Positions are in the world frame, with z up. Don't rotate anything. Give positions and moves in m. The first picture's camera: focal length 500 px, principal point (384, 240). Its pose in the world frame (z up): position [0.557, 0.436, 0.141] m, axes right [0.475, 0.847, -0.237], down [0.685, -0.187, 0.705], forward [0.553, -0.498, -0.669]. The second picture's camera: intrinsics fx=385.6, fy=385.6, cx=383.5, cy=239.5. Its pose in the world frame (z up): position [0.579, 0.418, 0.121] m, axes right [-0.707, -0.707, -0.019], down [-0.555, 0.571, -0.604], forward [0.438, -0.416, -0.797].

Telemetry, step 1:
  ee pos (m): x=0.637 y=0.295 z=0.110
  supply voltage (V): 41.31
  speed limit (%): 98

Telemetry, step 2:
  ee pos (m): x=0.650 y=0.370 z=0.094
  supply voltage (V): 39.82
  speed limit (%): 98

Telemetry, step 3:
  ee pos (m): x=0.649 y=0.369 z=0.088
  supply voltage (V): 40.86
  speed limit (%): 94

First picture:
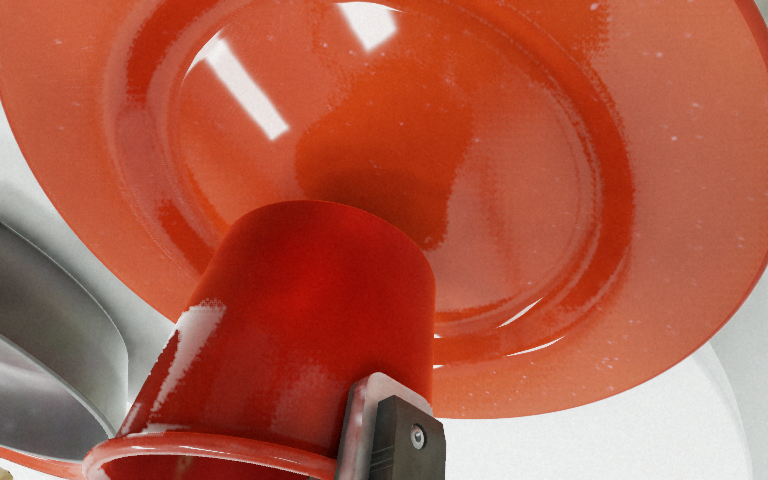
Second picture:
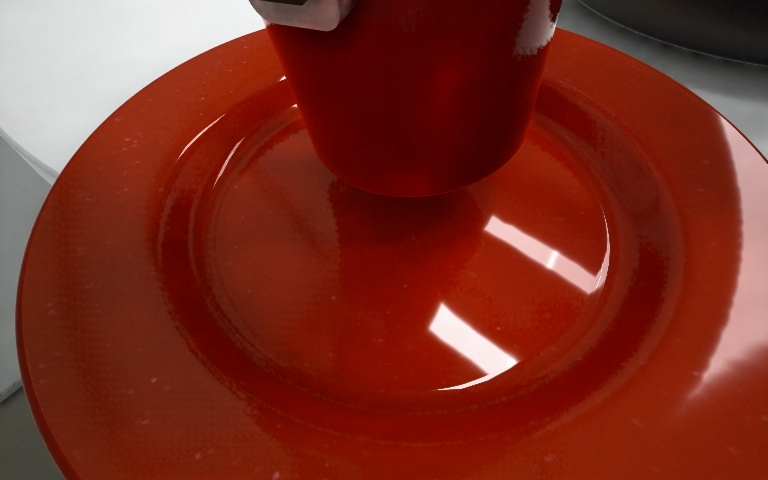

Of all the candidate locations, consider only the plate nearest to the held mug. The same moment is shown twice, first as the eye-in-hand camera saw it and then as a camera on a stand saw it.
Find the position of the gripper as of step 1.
x=0.637 y=0.295 z=0.110
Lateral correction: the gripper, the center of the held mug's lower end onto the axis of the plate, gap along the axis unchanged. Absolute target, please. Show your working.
Now at x=0.649 y=0.369 z=0.088
Move by x=-0.006 y=0.010 z=0.000
x: 0.649 - 0.006 = 0.643
y: 0.369 + 0.010 = 0.379
z: 0.088 + 0.000 = 0.088
Final answer: x=0.643 y=0.379 z=0.088
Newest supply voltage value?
40.86 V
